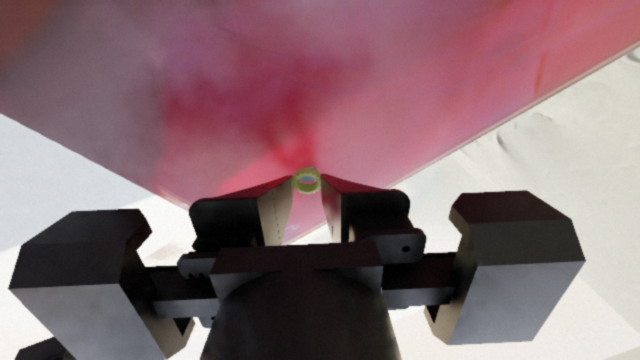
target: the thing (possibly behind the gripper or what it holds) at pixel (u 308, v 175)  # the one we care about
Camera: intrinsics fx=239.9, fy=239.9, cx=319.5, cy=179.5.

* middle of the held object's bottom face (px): (307, 177)
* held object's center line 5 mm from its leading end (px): (307, 182)
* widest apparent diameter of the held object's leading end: 29 px
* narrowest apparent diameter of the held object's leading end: 21 px
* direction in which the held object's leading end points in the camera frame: [-0.02, -0.67, 0.75]
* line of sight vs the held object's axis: 41°
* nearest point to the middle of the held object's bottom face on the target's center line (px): (309, 179)

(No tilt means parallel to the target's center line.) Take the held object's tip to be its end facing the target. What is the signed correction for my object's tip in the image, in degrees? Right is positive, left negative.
-13°

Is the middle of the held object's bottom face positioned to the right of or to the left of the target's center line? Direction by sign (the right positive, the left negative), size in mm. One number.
-1.3

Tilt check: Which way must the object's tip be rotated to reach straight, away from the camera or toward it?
The tip must be rotated 5° toward the camera.

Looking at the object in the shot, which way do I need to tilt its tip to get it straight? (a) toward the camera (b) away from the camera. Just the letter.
a

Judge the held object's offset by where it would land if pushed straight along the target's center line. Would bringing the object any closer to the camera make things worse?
Yes

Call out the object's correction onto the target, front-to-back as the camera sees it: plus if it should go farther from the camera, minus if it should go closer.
+2.0 mm
